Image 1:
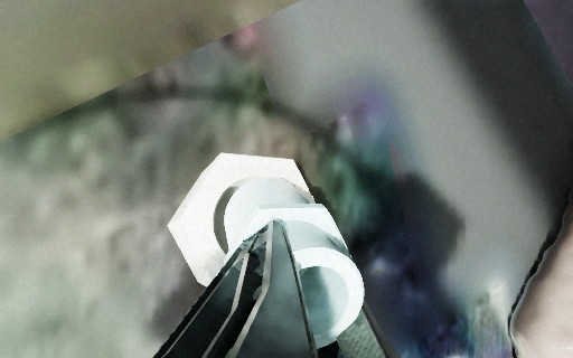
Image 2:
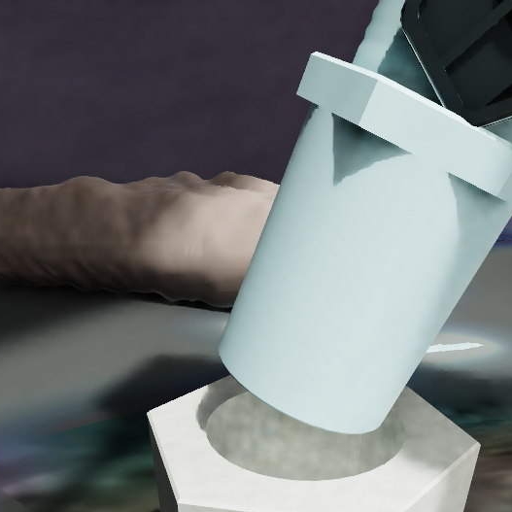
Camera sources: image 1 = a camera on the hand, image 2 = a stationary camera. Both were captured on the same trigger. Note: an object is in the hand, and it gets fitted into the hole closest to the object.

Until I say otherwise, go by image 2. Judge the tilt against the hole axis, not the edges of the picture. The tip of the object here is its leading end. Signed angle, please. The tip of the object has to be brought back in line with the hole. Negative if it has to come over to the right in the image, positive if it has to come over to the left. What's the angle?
-23°
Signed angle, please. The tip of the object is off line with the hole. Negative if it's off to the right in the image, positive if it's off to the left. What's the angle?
23°
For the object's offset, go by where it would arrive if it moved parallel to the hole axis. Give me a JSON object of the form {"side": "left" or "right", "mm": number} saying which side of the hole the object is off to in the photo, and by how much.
{"side": "left", "mm": 1}
